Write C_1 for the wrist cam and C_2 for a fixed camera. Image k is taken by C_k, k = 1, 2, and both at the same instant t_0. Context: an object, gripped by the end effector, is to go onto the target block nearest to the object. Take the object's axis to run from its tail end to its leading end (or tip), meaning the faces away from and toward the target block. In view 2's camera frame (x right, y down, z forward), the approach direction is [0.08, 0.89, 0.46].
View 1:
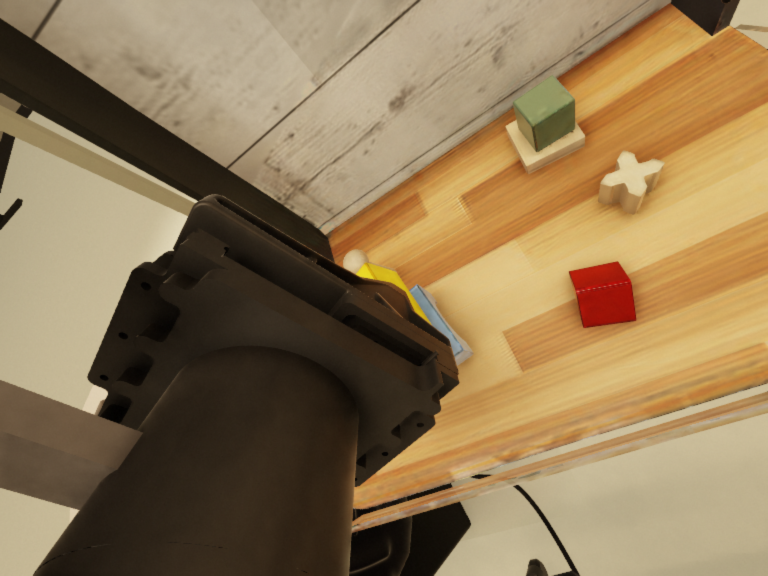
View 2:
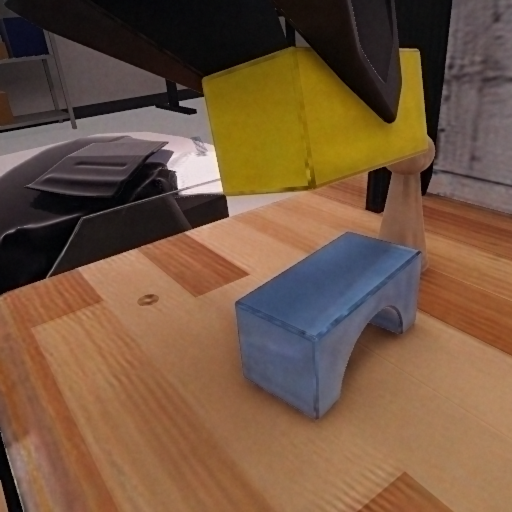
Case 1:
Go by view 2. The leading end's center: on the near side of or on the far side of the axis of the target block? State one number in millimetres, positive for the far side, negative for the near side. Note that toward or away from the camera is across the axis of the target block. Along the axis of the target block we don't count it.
0
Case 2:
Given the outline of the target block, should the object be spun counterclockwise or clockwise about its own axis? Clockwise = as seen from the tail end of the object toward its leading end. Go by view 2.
clockwise
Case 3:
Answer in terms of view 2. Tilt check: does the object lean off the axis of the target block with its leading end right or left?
right
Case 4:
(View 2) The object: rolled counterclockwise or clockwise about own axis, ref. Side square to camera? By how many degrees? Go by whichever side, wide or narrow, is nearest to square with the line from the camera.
34° clockwise
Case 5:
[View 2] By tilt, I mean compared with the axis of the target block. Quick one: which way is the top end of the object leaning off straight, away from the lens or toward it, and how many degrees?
Away from the lens, 12°
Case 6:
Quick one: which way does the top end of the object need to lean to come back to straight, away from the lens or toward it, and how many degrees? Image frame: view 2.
Toward the lens, 12°
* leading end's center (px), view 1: (403, 319)
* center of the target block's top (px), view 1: (422, 327)
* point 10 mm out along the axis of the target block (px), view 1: (417, 324)
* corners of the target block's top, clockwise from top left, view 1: (386, 307), (417, 282), (464, 349), (428, 375)
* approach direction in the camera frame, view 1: [0.48, 0.26, 0.84]
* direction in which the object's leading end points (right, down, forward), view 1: [0.67, 0.18, 0.72]
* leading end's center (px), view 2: (334, 172)
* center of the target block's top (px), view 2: (334, 273)
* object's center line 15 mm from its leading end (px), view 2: (326, 117)
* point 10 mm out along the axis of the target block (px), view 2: (334, 245)
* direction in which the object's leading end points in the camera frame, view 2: [0.18, 0.95, 0.24]
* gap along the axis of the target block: 33 mm
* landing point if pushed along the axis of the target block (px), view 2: (334, 274)
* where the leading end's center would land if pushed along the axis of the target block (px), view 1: (423, 327)
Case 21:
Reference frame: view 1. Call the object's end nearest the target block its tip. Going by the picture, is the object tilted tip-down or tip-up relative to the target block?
tip-up
